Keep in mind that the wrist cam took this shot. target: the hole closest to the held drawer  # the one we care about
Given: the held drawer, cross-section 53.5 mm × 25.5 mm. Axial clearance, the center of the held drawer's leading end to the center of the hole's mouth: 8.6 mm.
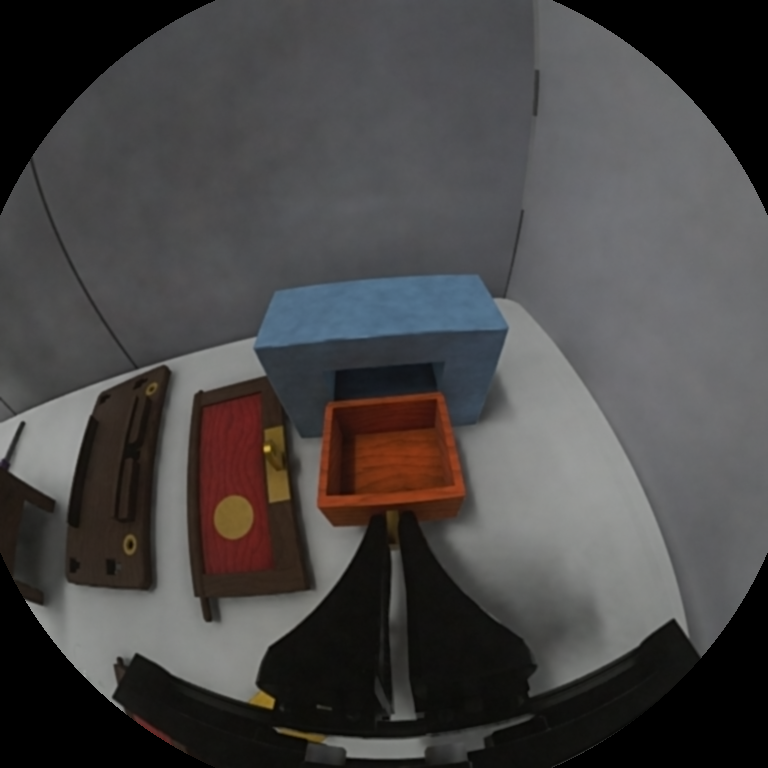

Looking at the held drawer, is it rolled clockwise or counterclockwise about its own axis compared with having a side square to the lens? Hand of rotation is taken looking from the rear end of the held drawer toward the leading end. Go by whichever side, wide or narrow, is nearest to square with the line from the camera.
counterclockwise
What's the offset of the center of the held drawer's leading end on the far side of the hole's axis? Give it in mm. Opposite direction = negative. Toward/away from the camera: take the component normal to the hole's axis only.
10.9
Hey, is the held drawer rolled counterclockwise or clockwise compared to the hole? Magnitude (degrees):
counterclockwise, 1°
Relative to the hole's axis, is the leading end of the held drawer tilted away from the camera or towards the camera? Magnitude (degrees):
away, 5°
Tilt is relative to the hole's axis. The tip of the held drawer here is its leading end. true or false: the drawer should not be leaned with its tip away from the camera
true
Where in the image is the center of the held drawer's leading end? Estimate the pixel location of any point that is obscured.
(386, 413)
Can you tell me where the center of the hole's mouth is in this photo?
(385, 385)
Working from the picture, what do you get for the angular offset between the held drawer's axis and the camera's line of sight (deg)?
51°
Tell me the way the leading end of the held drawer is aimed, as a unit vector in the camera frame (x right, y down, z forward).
[-0.05, -0.71, 0.70]
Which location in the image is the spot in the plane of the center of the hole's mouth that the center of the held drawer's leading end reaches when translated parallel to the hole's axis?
(385, 399)
